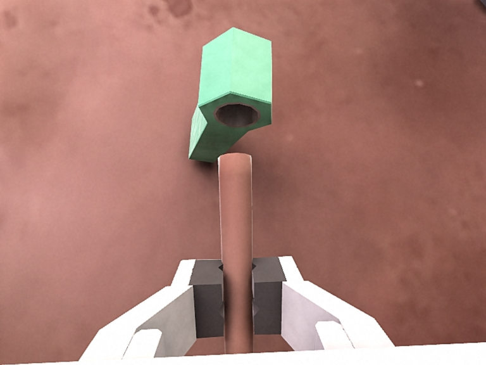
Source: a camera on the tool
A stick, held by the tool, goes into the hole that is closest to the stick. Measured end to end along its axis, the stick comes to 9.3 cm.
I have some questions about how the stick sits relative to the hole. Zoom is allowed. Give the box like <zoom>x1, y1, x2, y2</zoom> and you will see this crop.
<zoom>160, 20, 450, 310</zoom>
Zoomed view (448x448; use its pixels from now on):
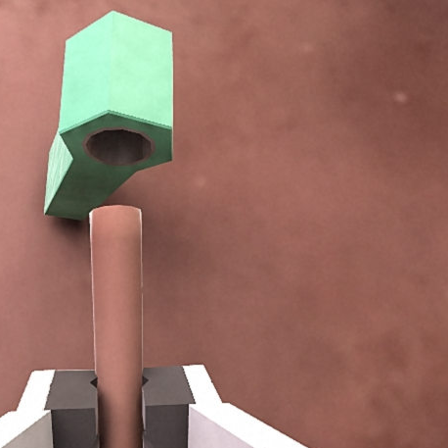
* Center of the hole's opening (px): (118, 148)
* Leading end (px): (115, 212)
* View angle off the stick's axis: 74.3°
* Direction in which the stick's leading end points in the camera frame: [-0.03, -0.98, 0.17]
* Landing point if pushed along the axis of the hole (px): (118, 132)
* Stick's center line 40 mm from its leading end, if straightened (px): (107, 399)
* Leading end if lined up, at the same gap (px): (115, 223)

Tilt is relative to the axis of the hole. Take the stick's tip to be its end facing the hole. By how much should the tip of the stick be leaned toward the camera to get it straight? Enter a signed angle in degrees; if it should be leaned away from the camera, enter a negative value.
-4.0°

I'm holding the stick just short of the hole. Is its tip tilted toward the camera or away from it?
Toward the camera.

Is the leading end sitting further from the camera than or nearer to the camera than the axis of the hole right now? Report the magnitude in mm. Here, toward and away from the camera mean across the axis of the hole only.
Nearer, 7 mm

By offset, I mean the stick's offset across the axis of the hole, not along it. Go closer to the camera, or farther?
Farther.

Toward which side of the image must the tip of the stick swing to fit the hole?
Right

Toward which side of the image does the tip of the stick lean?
Left
